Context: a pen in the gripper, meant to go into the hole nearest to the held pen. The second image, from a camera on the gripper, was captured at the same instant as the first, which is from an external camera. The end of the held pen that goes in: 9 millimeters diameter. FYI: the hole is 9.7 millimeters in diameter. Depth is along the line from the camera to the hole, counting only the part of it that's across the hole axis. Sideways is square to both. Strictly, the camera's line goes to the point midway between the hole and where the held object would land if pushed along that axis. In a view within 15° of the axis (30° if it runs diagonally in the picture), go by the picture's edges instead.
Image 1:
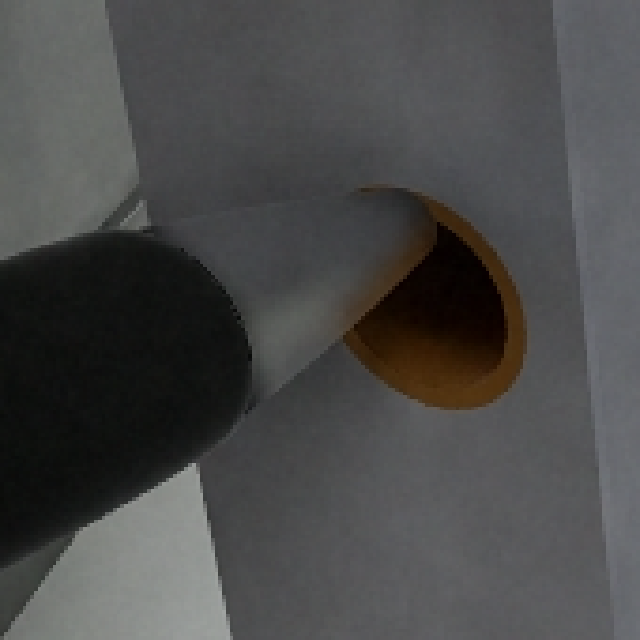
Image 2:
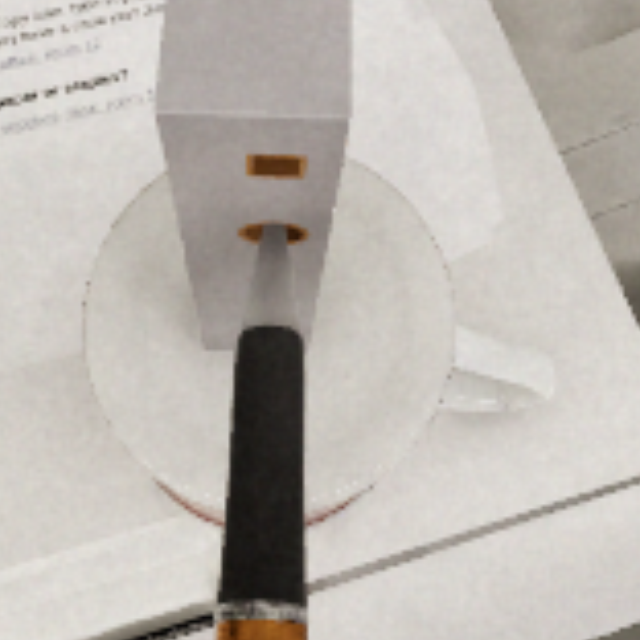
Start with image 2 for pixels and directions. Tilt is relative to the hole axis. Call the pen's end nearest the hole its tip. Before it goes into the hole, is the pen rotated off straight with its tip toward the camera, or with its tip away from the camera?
It's rotated with its tip away from the camera.
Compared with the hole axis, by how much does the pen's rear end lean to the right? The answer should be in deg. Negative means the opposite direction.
0
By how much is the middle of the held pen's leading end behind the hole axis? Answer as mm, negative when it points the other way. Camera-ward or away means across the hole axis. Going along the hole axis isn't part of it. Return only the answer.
-4
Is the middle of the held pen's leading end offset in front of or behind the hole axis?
in front
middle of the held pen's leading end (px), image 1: (406, 223)
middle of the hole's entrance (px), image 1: (419, 300)
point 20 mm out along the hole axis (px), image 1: (159, 485)
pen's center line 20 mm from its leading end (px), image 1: (130, 352)
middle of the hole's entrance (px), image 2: (273, 234)
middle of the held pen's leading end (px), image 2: (274, 227)
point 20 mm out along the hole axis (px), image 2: (269, 357)
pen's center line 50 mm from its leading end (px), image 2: (262, 571)
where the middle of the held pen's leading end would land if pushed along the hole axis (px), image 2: (274, 225)
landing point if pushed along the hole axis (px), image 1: (409, 221)
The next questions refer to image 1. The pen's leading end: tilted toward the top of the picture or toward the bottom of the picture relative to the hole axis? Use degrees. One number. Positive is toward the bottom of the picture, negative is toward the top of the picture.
5
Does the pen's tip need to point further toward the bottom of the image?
No
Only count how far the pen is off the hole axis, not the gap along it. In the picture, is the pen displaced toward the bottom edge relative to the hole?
No
